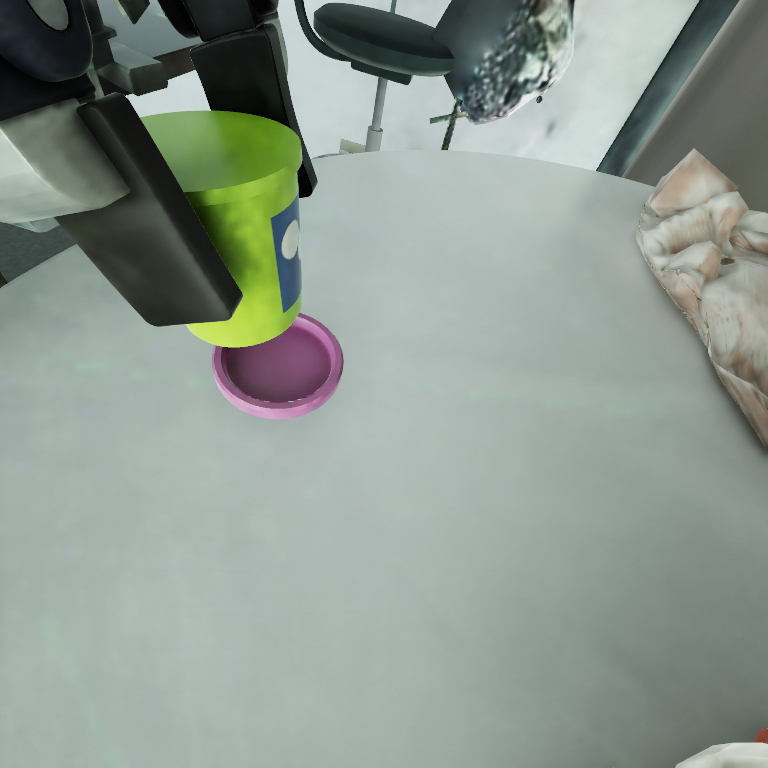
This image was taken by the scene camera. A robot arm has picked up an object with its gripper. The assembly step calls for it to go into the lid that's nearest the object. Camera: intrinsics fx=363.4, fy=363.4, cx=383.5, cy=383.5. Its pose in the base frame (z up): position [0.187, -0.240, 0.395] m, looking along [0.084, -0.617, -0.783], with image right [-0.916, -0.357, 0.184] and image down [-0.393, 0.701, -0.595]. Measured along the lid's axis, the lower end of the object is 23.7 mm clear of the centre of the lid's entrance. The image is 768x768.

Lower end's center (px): (245, 307)
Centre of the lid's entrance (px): (279, 354)
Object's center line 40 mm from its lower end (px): (207, 171)
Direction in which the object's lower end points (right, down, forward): [-0.07, 0.63, 0.77]
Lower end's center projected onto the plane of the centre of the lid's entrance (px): (253, 355)
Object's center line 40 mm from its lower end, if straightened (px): (226, 177)
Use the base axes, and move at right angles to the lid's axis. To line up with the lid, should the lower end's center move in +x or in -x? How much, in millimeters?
-x, 7.7 mm
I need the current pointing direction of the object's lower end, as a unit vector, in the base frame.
[-0.12, -0.01, -0.99]
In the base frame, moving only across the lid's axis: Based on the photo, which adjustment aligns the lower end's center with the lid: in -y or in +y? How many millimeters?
-y, 5.4 mm
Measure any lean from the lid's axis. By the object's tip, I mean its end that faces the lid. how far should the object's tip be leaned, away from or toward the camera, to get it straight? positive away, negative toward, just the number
+4°
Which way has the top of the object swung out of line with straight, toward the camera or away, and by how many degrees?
Away from the camera, 4°
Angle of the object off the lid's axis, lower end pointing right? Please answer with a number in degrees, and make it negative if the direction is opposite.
6
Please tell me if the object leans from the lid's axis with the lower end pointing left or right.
Right
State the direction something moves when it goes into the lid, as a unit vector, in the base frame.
[0.00, 0.00, -1.00]
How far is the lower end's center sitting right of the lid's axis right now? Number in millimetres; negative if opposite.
-9.4
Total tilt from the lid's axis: 7°
